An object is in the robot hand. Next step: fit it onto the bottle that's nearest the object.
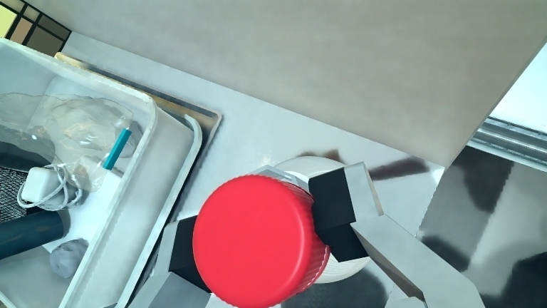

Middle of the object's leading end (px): [277, 236]
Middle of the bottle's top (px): [265, 205]
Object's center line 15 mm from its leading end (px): [256, 238]
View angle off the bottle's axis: 22 degrees
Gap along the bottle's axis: 3.9 mm
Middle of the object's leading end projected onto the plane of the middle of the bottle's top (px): [281, 236]
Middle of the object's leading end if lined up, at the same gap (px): [260, 204]

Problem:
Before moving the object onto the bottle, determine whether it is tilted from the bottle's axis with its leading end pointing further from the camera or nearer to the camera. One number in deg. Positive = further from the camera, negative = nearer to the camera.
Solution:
0

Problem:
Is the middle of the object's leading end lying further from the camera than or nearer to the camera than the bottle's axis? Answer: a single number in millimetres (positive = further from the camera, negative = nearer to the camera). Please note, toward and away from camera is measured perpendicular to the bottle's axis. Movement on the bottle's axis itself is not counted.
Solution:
-6.5

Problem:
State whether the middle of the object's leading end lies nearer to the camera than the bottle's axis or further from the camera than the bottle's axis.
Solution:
Nearer

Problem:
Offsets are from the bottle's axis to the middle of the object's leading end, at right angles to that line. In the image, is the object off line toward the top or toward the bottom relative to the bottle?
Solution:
Toward the bottom

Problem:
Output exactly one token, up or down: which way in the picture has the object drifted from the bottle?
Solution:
down

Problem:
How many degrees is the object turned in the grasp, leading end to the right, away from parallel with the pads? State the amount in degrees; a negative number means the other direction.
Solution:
-2
